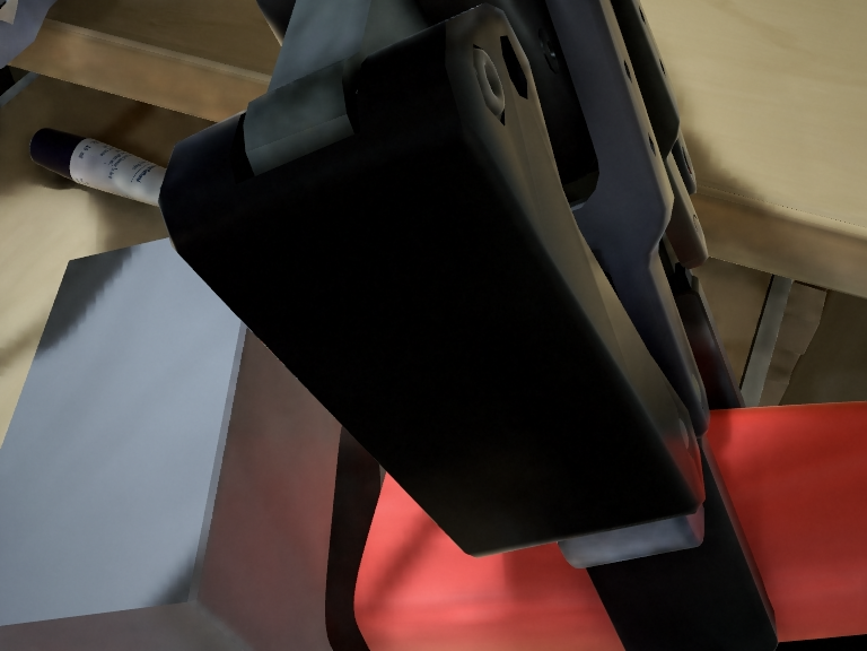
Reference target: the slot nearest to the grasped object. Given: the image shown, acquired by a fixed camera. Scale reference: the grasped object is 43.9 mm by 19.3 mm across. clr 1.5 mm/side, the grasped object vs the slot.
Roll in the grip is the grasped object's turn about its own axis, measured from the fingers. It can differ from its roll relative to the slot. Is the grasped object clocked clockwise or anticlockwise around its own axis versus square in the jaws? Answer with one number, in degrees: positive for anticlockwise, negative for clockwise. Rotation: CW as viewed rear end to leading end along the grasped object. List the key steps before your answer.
Across its leading end, its midline runs from (365, 645) to (412, 458)
Square in the fingers, that would run from (360, 631) to (416, 470)
So it's rolled about 9° anticlockwise
=> 9
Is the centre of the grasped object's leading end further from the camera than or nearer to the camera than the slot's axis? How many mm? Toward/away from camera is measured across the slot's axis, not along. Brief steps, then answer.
Leading end at (391, 542), slot at (355, 536)
Gap along the axis ≈ 5.2 mm
Pushed straight in, it lands at (364, 546)
Its miss has a component of 7.4 px further from the camera
Scale that way ≈ 1.86 px/mm
Offset = 7.4 / 1.86 = 4.0 mm
=> further, 4.0 mm
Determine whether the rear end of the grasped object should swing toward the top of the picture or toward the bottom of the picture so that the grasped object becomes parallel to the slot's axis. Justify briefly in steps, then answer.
Leading end at (391, 542)
50 mm back along its center line: (669, 522)
If it were straight, that would be at (667, 504)
The difference has a component of 17.3 px toward the bottom of the picture
At about 6.06 px/mm, that's 17.3 / 6.06 = 2.9 mm
Its rear end leans asin(2.9 / 50) = 3° that way, so its leading end points toward the top of the picture
=> up
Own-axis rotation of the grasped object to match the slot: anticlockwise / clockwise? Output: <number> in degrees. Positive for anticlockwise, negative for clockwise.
14
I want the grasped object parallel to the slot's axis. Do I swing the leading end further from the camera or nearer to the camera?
nearer
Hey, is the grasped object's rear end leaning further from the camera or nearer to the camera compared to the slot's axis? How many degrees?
nearer, 3°
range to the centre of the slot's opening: 17.9 cm
